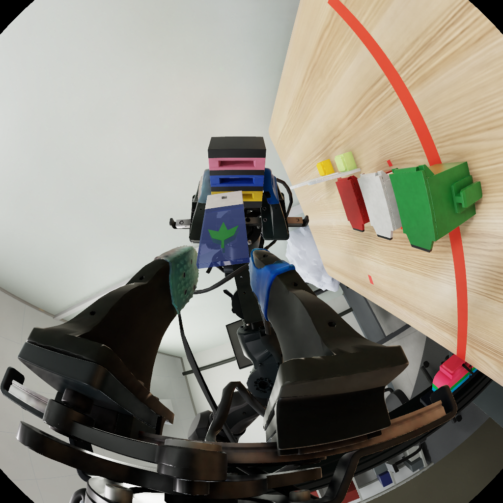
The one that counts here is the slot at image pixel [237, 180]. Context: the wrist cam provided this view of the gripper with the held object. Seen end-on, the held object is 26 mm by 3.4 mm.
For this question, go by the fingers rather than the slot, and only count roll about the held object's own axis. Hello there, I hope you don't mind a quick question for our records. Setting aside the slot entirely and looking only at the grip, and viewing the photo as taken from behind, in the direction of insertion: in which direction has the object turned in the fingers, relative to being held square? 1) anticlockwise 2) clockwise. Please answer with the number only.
1
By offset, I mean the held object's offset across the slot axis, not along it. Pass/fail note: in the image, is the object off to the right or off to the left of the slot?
Off to the left
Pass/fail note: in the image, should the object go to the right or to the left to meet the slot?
To the right
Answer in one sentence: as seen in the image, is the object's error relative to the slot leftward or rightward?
Its error is leftward.
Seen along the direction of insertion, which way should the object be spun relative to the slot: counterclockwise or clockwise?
It should be spun clockwise.
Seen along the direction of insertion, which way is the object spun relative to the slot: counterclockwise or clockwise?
It's spun counterclockwise.
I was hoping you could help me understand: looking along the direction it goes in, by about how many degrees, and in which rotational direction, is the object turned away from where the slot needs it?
7° counterclockwise
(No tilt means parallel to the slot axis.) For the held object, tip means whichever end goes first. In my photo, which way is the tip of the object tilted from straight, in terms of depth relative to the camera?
Away from the camera
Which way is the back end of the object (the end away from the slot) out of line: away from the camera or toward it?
Toward it
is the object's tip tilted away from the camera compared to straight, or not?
yes
